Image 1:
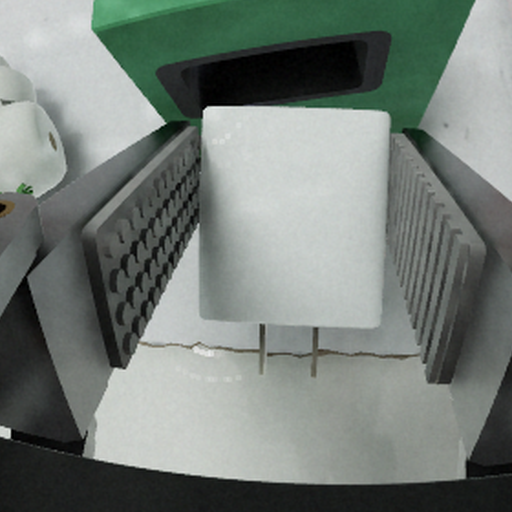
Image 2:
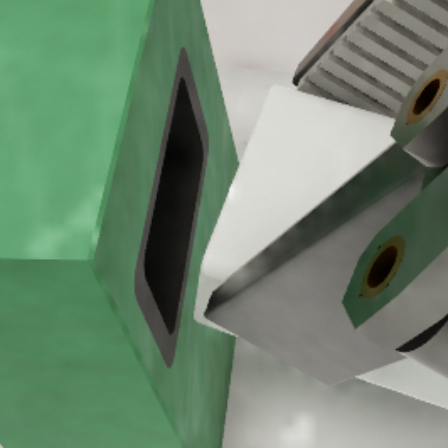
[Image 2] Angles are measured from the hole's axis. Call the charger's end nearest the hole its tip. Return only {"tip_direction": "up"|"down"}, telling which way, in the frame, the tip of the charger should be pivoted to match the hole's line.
{"tip_direction": "down"}
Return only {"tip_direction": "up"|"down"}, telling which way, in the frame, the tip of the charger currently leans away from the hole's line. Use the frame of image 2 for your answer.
{"tip_direction": "up"}
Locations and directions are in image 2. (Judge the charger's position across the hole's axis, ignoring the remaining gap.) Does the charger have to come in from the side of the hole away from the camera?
Yes
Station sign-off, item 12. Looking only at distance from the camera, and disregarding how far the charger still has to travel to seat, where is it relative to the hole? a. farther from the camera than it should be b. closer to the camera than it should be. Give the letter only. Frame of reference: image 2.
a
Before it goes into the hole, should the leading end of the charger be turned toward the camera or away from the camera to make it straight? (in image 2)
away
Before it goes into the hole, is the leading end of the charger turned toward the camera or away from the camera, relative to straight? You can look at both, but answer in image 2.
toward
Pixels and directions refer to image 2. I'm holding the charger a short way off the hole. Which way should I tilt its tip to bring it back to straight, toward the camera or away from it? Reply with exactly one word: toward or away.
away
